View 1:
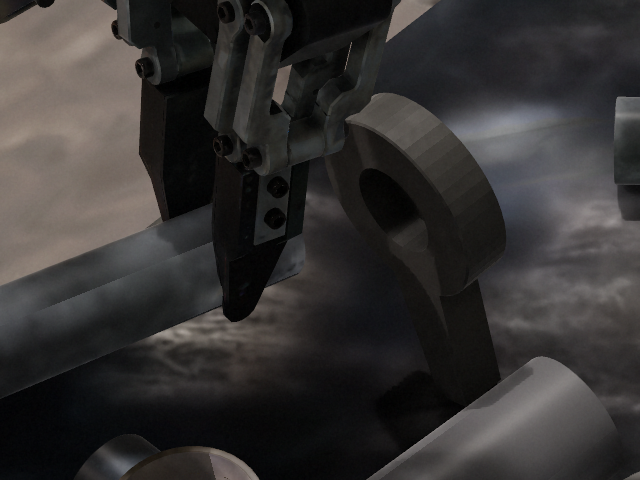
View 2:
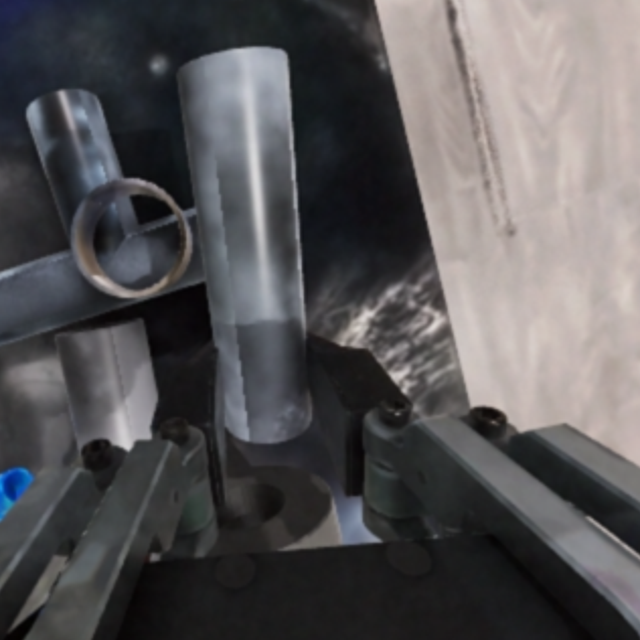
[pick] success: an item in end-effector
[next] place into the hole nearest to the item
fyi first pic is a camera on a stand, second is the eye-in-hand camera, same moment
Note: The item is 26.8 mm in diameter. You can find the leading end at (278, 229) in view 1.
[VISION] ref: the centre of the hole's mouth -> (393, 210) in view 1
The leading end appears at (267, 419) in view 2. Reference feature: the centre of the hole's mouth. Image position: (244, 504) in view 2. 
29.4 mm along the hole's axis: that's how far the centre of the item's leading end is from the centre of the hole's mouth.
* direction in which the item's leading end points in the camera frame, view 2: [0.13, 0.94, 0.32]
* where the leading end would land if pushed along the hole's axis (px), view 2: (288, 505)
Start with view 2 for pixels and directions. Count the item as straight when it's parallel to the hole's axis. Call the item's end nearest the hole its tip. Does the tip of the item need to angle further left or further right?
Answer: Further right
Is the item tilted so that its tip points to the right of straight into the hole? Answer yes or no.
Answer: no
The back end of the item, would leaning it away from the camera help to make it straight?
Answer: Yes
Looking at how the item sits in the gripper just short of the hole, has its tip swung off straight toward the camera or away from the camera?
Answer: Its tip has swung 13° away from the camera.
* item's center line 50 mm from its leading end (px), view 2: (251, 262)
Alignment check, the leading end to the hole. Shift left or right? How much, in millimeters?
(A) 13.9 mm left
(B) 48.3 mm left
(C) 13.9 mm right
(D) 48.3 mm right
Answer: A
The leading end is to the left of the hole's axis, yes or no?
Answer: no
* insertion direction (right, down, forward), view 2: [0.23, 0.97, 0.10]
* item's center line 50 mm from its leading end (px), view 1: (121, 293)
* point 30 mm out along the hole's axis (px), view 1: (313, 270)
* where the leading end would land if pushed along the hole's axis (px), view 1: (356, 171)
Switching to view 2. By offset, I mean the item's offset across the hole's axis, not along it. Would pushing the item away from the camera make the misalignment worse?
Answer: No
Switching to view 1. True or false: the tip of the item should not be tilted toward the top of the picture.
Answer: False
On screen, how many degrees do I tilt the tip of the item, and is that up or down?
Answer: 13°, up
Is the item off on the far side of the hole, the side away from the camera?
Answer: Yes
